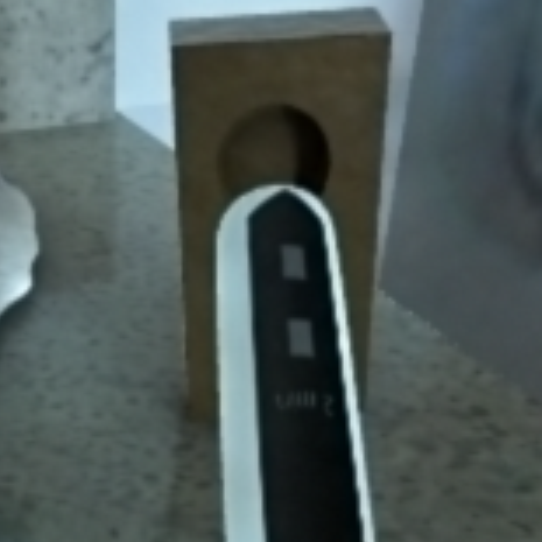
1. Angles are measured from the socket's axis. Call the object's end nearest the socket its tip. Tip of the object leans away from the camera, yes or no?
No
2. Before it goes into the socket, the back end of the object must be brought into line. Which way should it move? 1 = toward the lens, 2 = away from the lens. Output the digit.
1
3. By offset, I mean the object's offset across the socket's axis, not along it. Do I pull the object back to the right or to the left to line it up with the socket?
right
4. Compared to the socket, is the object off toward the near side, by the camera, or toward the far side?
Toward the near side, 6.1 mm.
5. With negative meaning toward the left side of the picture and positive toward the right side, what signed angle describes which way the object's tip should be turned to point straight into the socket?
-6°
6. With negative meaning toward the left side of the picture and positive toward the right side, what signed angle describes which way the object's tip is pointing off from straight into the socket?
+6°
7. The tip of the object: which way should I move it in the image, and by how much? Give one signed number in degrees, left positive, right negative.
6°
